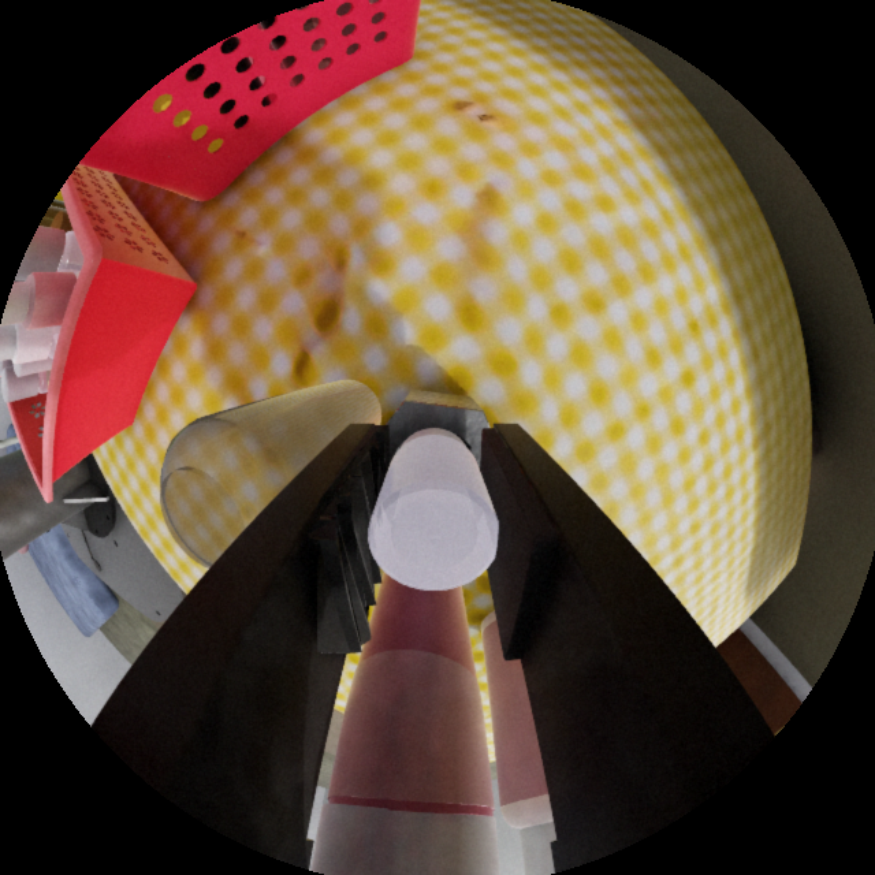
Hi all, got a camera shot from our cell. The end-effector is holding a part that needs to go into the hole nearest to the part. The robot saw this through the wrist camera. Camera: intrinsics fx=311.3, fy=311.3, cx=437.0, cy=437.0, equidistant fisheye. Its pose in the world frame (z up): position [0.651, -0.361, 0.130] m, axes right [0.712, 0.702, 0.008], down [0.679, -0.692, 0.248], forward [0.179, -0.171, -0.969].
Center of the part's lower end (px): (433, 464)
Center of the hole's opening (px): (435, 470)
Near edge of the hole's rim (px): (435, 428)
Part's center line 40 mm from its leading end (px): (434, 531)
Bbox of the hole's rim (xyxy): [392, 428, 477, 509]
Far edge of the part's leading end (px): (433, 498)
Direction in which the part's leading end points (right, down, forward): [-0.01, -0.24, 0.97]
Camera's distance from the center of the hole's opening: 10.1 cm
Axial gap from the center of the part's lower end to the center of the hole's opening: 3.0 mm
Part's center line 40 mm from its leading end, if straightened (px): (433, 532)
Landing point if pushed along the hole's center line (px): (433, 461)

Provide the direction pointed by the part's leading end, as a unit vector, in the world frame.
[0.00, -0.01, -1.00]

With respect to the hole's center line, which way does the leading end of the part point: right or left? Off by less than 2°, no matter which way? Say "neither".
neither

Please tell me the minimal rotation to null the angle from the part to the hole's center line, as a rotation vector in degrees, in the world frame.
[1, 0, 0]

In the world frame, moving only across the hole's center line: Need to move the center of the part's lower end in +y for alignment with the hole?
No

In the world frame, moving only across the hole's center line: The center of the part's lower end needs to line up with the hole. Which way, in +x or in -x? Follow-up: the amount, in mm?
+x, 2.6 mm

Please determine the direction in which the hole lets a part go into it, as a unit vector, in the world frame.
[0.00, 0.00, -1.00]

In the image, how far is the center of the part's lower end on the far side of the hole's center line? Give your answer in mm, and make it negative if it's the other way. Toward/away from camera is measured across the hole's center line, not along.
-3.3

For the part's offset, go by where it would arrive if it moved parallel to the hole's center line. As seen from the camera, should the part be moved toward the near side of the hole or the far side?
far
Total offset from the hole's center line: 3.3 mm
